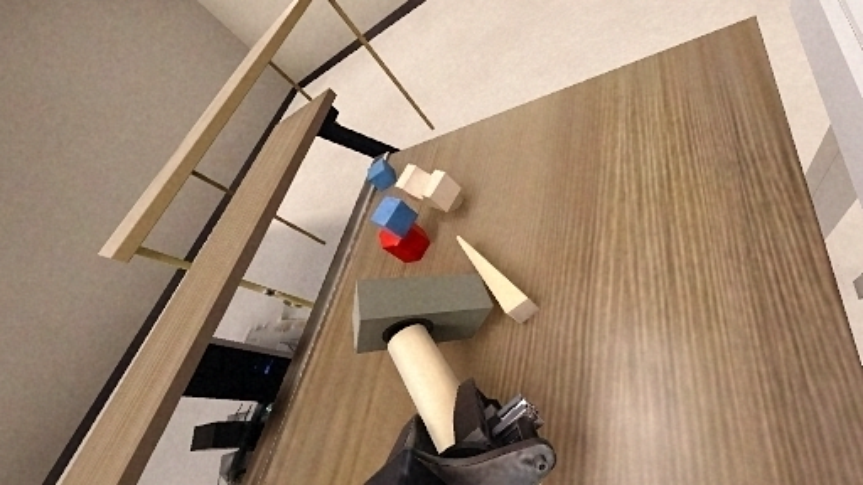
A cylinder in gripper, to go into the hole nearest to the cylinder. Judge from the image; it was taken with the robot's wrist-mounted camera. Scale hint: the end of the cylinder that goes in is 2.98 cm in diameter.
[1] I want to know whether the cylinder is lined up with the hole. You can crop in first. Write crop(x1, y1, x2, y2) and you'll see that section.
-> crop(320, 280, 490, 450)
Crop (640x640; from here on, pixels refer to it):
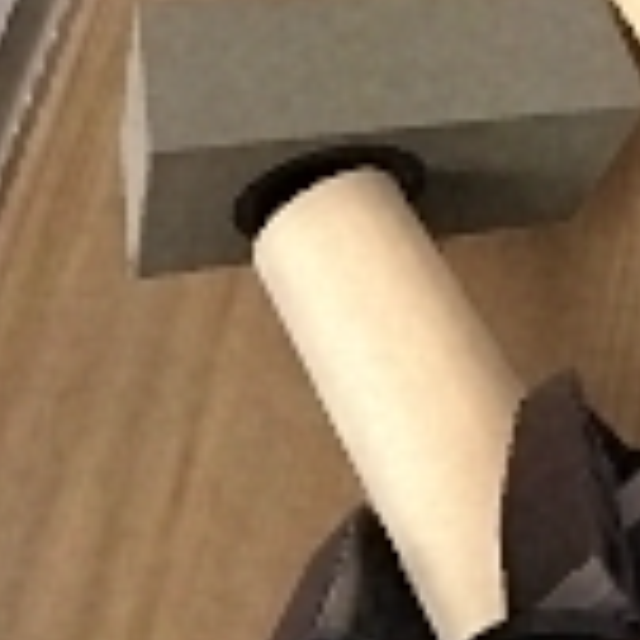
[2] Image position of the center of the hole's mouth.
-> x=332, y=198
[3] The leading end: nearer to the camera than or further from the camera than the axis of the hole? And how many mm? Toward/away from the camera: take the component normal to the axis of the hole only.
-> Unclear from this view: somewhere between 4.0 mm nearer and 7.0 mm further. A closer look or another angle would help.
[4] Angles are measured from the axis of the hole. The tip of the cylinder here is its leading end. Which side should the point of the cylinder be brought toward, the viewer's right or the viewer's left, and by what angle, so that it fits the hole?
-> The viewer's right, 15.6°
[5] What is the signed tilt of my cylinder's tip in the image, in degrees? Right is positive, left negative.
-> -15.6°
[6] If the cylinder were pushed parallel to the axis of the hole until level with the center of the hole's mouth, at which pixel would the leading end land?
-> x=320, y=197
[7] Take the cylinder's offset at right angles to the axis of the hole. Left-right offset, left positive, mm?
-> 2.1 mm
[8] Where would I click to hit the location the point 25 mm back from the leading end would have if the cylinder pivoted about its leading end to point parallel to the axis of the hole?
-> x=353, y=354
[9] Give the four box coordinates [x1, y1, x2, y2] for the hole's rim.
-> [252, 155, 408, 238]
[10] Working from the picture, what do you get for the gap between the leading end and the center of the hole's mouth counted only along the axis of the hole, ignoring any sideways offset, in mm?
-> 4.6
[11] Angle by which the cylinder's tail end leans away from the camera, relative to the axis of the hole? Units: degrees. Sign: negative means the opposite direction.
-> -1.9
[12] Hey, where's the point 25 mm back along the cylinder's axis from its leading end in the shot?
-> x=389, y=337
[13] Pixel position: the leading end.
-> x=325, y=220
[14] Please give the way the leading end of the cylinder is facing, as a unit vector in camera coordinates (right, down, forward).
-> [-0.50, -0.60, 0.62]
